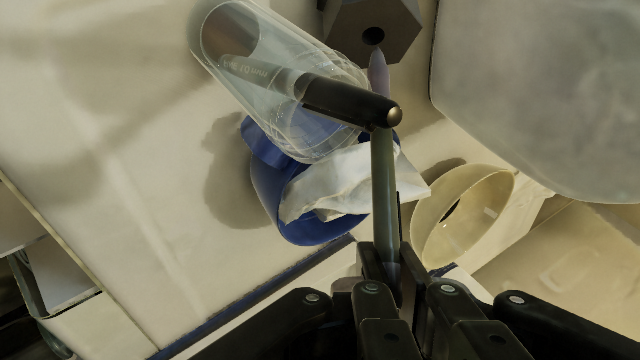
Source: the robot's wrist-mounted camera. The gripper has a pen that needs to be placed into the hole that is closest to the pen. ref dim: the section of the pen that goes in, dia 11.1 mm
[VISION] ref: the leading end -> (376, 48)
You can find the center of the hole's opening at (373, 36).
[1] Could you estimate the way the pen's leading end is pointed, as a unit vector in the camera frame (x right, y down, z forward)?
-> [0.03, -0.88, 0.48]

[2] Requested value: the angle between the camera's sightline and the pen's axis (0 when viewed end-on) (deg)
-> 44

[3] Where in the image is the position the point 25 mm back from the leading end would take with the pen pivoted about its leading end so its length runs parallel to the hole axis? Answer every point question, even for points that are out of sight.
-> (381, 84)

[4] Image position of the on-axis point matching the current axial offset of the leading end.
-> (376, 58)

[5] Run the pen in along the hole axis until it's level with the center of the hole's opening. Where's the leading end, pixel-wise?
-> (373, 26)

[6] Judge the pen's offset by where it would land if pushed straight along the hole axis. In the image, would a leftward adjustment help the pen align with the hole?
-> Yes

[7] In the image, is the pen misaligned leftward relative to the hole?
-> No

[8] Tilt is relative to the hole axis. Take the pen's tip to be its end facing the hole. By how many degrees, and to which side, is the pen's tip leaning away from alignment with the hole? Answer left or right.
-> 4 degrees, right

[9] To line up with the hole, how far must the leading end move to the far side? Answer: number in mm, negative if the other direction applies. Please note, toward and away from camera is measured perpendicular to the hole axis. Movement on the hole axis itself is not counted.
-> 6.8
